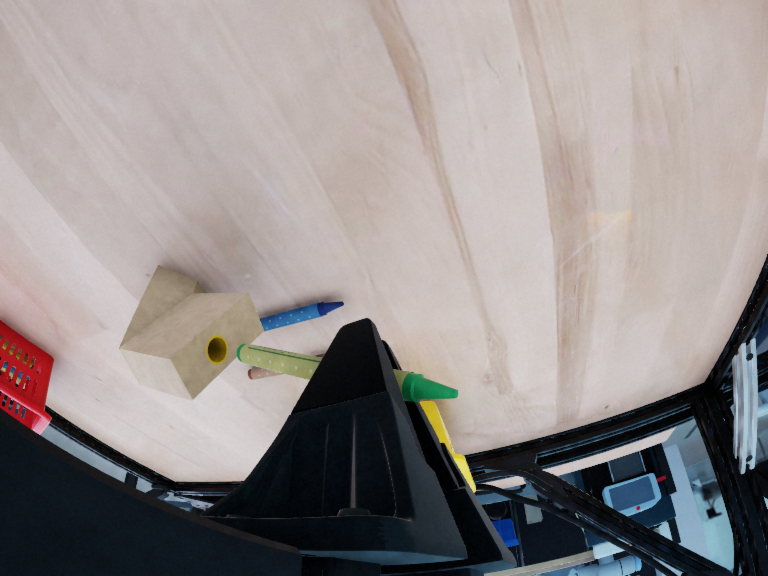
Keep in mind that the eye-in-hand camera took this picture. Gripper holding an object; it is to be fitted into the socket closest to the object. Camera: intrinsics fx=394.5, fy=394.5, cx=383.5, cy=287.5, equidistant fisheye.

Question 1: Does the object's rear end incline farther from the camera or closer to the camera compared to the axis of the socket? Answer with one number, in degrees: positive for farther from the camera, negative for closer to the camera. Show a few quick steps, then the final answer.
If it were straight, the object would be seen about 45° from end-on
It's seen about 34° from end-on
Its rear end leans 45 - 34 = 11° closer to the camera, so its leading end points farther from the camera
Answer: -11
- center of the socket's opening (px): (217, 349)
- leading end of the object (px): (243, 352)
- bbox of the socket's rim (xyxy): [207, 337, 226, 362]
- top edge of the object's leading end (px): (245, 343)
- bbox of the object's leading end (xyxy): [236, 343, 251, 362]
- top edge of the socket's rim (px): (218, 337)
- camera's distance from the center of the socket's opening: 17.3 cm
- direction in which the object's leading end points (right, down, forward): [-0.80, 0.00, 0.60]
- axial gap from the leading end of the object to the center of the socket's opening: 16.5 mm
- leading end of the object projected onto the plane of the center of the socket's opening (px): (217, 349)
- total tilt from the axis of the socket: 12 deg
